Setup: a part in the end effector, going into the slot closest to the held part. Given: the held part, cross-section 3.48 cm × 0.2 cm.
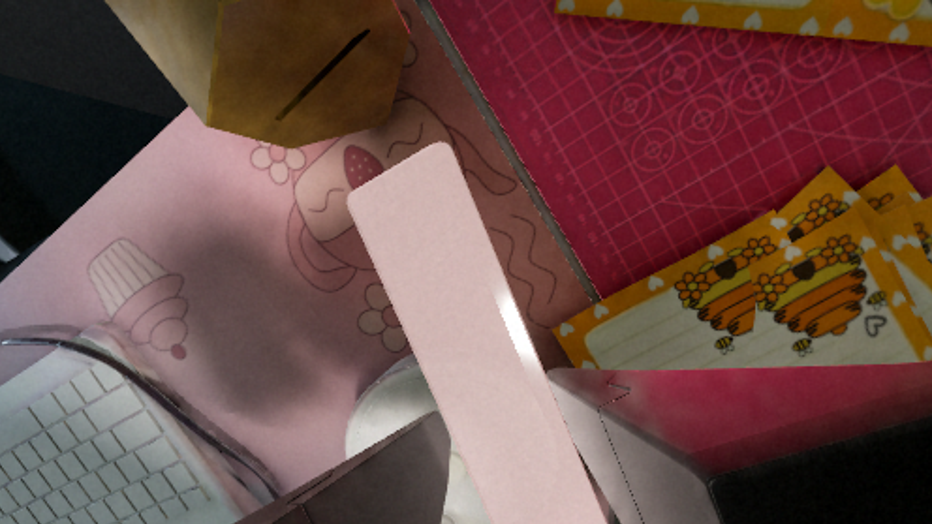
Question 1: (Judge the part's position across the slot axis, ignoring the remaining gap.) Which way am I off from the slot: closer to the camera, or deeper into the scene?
Closer to the camera.

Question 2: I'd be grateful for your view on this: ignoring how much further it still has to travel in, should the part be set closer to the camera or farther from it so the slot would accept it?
farther

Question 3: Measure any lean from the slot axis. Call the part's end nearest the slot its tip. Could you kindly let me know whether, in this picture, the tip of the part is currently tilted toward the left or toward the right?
The tip is tilted toward the right.

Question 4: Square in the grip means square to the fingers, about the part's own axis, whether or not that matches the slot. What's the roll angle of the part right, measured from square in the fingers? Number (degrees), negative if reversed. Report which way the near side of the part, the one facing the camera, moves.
-16

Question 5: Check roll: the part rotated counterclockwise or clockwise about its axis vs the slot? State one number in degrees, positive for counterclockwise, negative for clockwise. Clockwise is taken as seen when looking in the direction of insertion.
12

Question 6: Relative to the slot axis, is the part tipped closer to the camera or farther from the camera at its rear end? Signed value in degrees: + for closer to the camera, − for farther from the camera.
1

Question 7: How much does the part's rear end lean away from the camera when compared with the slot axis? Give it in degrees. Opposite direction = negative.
-1
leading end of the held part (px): (391, 169)
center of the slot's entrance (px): (320, 76)
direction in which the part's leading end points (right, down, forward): [-0.39, -0.92, -0.09]
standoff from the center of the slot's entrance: 3.25 cm
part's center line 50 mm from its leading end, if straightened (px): (500, 317)
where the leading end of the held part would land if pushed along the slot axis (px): (312, 63)
